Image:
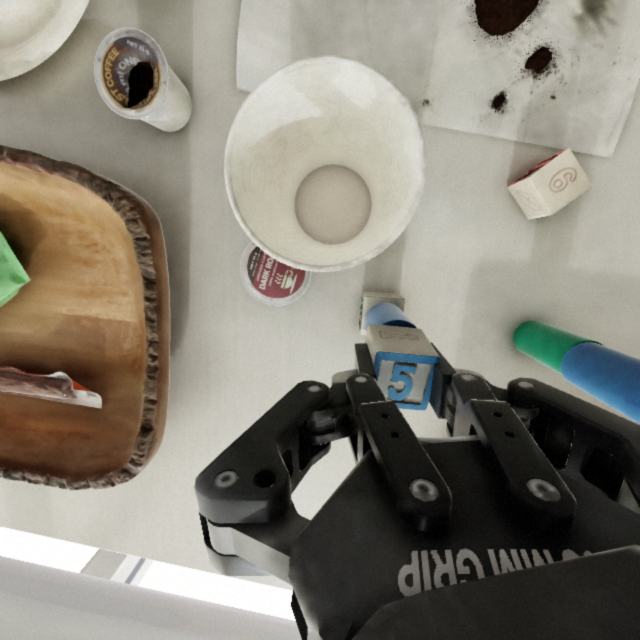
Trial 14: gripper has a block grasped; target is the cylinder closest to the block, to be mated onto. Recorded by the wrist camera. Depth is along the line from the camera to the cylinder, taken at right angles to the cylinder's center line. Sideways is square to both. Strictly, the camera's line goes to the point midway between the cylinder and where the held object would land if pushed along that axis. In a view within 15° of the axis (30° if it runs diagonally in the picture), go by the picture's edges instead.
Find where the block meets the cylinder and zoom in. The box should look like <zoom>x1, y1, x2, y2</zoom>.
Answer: <zoom>320, 310, 430, 420</zoom>
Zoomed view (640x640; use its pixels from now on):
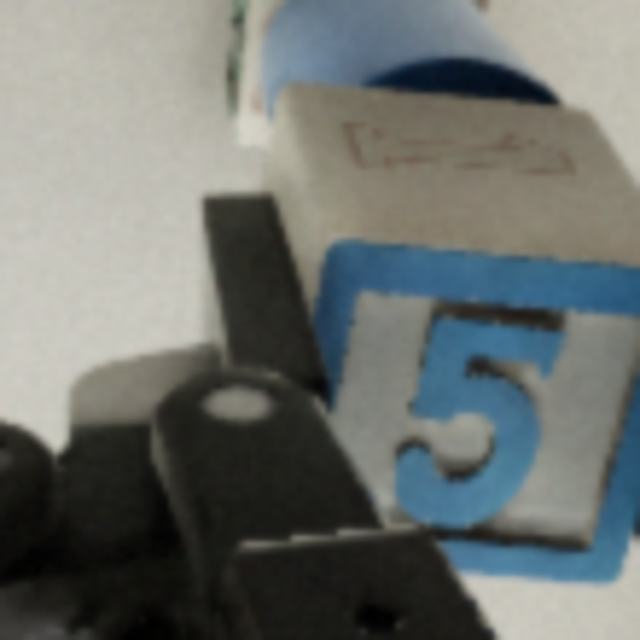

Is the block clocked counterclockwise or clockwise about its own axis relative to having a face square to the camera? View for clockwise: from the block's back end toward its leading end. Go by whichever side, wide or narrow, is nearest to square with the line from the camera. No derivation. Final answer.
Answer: Clockwise

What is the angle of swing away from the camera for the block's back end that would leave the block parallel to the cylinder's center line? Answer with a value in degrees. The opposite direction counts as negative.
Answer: -11

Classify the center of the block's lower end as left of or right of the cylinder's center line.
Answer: Left

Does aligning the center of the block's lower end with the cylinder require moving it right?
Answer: Yes

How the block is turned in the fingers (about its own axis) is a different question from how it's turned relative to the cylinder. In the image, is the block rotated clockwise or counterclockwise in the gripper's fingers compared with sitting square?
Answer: clockwise

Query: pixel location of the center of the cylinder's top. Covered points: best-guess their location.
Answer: (448, 206)

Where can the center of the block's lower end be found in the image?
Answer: (409, 238)

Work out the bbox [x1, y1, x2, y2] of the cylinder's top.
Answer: [296, 58, 603, 346]

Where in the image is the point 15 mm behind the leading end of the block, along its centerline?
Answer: (441, 321)

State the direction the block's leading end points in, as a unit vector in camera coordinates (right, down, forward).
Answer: [0.02, -0.38, 0.92]

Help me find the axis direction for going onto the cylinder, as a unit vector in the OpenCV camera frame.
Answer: [0.08, -0.21, 0.97]

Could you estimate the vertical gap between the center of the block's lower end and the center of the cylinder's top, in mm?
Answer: 5 mm

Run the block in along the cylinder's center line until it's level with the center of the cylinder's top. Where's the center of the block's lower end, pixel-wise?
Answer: (402, 222)
